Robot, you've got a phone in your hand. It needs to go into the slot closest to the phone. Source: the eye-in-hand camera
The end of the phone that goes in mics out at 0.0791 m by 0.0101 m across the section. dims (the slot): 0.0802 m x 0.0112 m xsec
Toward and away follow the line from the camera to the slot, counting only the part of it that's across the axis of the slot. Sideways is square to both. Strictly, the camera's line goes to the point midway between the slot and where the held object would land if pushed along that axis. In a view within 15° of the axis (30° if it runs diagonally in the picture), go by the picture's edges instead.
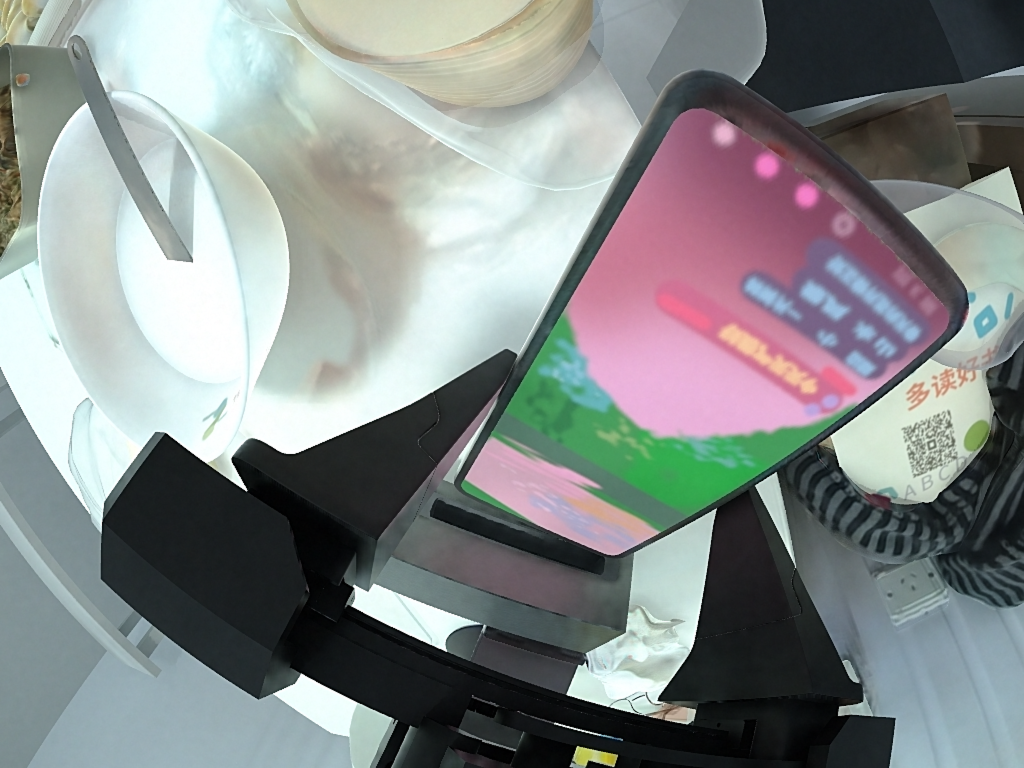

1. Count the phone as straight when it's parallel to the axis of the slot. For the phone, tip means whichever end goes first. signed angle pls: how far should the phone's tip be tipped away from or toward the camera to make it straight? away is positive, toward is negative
-6°
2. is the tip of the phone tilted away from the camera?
yes
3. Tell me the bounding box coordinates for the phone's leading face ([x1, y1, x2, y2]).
[456, 473, 612, 559]
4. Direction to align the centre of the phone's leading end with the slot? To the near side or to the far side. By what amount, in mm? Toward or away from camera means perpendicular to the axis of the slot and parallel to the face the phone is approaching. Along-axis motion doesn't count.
6 mm to the near side
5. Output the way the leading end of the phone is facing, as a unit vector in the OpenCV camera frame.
[-0.32, 0.56, 0.77]
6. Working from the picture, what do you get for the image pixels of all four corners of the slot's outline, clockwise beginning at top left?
x=436, y=495, x=605, y=554, x=602, y=576, x=428, y=515
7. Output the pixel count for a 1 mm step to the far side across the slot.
2.0
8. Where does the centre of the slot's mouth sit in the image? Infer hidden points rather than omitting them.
x=520, y=537
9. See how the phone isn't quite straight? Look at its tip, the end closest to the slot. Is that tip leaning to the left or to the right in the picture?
Left
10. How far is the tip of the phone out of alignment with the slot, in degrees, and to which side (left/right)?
7 degrees, left
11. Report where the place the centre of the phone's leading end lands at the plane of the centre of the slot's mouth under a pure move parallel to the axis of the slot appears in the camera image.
x=530, y=530
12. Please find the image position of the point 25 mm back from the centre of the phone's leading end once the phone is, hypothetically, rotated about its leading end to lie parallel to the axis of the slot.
x=559, y=488
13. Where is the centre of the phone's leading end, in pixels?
x=538, y=519
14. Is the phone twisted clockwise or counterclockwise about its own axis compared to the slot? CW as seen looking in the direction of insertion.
clockwise
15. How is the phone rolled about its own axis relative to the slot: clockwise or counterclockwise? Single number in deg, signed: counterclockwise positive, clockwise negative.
-3
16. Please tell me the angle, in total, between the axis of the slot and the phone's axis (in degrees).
9
